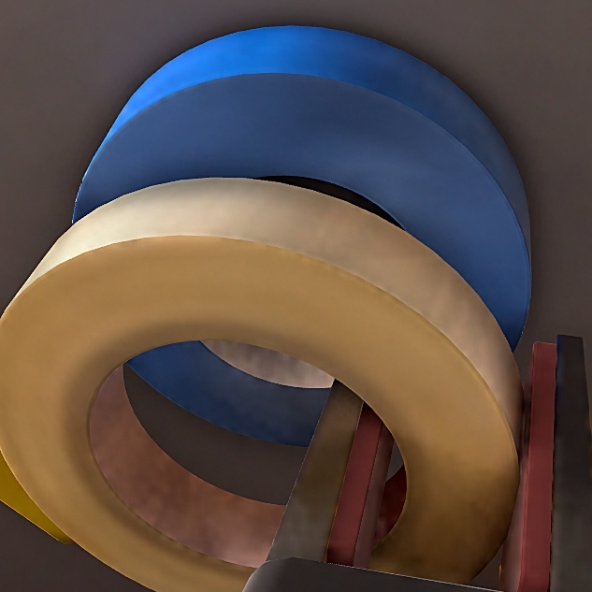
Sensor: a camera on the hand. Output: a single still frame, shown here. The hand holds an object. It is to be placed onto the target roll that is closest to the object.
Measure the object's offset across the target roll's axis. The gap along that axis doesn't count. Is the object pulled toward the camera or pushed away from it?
pushed

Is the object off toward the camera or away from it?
away

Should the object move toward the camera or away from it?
toward

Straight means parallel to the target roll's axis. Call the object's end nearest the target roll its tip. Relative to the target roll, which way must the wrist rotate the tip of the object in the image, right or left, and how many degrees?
Left, 4 degrees

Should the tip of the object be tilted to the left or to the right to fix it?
The tip should be tilted to the left.

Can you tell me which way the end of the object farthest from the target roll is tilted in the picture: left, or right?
Left
